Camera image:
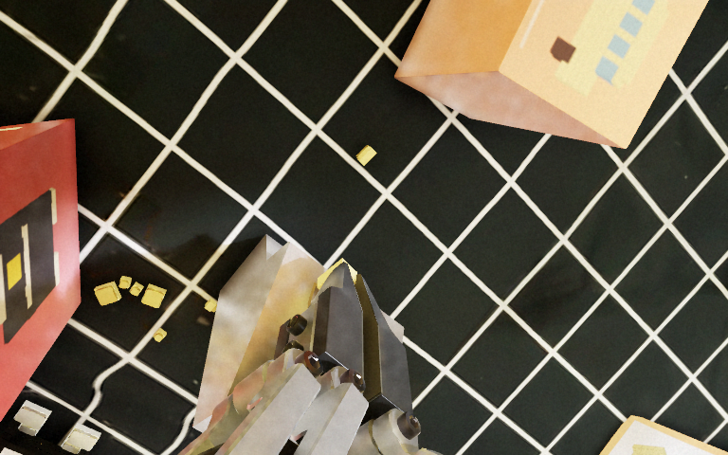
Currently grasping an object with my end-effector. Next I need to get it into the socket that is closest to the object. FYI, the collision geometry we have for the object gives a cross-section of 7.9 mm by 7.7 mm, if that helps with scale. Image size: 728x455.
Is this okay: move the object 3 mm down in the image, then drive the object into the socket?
Not yet. Swing the object's rear end 3 degrees down in the image and 18 degrees towards the camera, pivoting on its leading end. Then make that move, and push it straight in.
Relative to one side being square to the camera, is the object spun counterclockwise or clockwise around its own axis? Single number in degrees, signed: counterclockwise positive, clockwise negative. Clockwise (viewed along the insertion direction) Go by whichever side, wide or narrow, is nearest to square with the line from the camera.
25
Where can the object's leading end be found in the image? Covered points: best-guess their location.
(325, 290)
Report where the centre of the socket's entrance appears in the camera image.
(323, 303)
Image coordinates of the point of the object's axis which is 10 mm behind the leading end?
(346, 273)
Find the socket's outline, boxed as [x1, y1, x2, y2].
[309, 285, 337, 322]
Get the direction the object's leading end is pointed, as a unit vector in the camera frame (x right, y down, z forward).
[-0.75, 0.61, 0.24]
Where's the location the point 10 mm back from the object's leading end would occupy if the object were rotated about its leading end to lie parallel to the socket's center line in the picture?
(343, 277)
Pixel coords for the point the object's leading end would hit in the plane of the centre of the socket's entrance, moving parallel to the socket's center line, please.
(317, 296)
